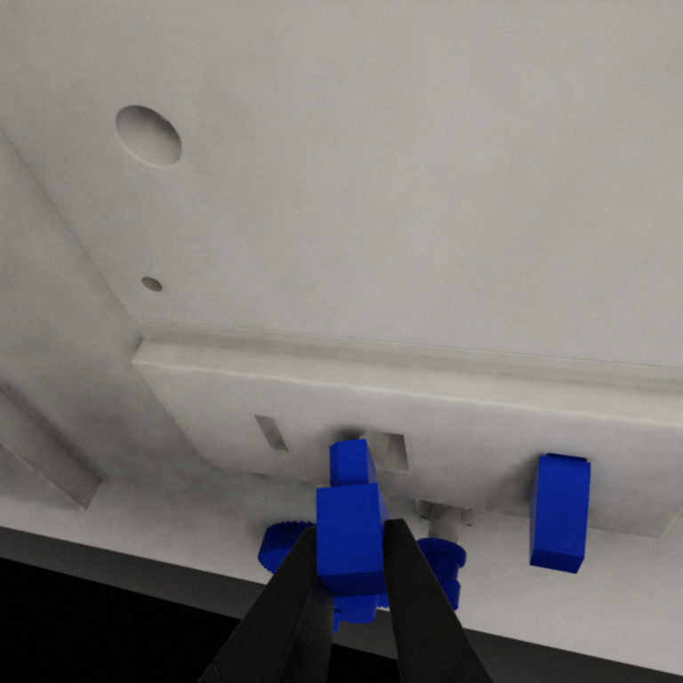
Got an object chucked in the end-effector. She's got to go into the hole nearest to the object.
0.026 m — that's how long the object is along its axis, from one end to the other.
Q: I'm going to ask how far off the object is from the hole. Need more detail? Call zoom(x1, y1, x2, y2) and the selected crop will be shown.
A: zoom(230, 340, 510, 620)
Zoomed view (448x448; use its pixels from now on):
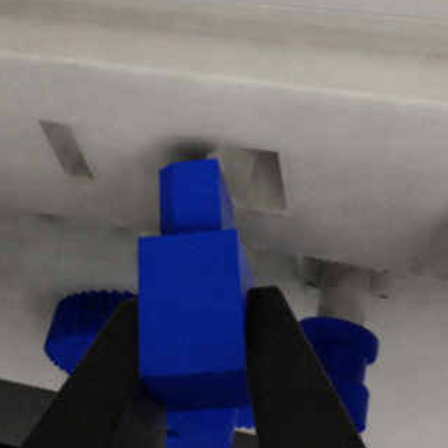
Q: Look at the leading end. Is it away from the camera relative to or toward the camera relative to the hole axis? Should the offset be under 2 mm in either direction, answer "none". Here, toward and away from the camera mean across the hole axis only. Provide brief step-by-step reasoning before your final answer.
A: Leading end at [196, 186], hole at [246, 180]
Gap along the axis ≈ 4.6 mm
Pushed straight in, it lands at [204, 156]
Its miss has a component of 13.7 px toward the camera
Scale that way ≈ 3.21 px/mm
Offset = 13.7 / 3.21 = 4.3 mm
Answer: toward
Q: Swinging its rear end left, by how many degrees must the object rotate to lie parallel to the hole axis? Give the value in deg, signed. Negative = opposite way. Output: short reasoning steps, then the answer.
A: Leading end at [196, 186]
20 mm back along its center line: [203, 338]
If it were straight, that would be at [159, 331]
The difference has a component of 44.1 px right
At about 8.19 px/mm, that's 44.1 / 8.19 = 5.4 mm
Its rear end leans asin(5.4 / 20) = 16° that way, so its leading end points left
Answer: 16
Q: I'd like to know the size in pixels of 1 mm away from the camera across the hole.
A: 3.1
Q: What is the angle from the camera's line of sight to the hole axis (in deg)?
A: 64°
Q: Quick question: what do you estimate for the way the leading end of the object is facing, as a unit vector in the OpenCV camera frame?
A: [-0.03, -0.83, 0.56]
